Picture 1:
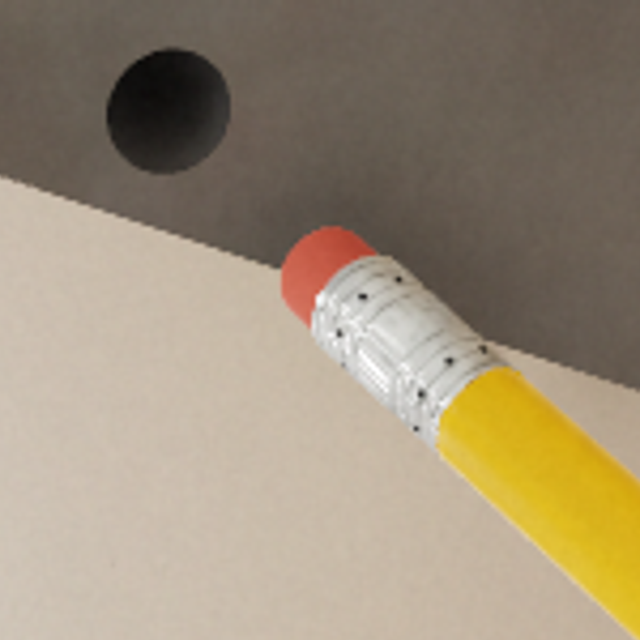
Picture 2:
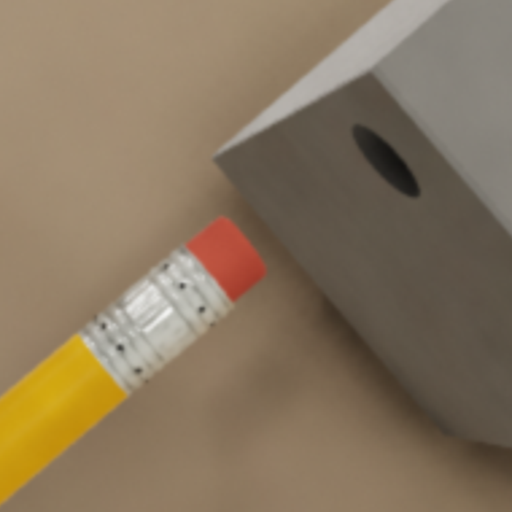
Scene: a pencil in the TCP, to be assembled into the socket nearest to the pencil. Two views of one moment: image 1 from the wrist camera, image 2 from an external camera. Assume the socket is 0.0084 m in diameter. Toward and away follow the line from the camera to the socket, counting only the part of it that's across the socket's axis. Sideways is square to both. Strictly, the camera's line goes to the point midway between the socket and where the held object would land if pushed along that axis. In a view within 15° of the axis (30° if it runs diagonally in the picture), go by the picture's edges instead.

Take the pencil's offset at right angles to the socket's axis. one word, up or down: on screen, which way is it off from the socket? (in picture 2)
up

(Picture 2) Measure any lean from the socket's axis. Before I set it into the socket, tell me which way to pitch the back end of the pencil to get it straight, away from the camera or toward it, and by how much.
Toward the camera by 6.7°

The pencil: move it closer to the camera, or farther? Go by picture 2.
Closer

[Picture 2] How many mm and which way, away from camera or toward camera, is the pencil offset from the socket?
4 mm away from the camera.

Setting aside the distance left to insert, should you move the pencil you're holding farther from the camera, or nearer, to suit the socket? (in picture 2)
Nearer
